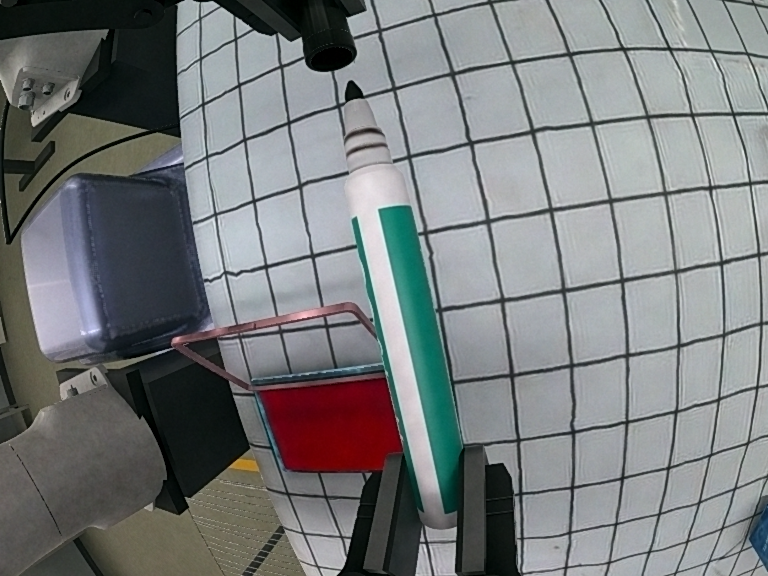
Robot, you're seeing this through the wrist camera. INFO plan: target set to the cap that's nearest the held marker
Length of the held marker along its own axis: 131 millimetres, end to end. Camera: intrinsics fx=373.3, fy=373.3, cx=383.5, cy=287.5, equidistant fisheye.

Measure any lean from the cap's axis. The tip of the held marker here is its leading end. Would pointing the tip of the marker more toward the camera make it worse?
No
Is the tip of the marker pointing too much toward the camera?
No
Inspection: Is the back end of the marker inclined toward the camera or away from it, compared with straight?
The back end is inclined 2° toward the camera.
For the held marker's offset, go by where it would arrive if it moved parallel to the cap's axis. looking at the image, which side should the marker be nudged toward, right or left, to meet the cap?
left
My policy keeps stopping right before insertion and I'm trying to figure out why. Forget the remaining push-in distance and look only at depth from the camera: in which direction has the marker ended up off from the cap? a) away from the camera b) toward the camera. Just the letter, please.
b
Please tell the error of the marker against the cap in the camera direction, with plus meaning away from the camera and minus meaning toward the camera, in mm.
-3.3 mm
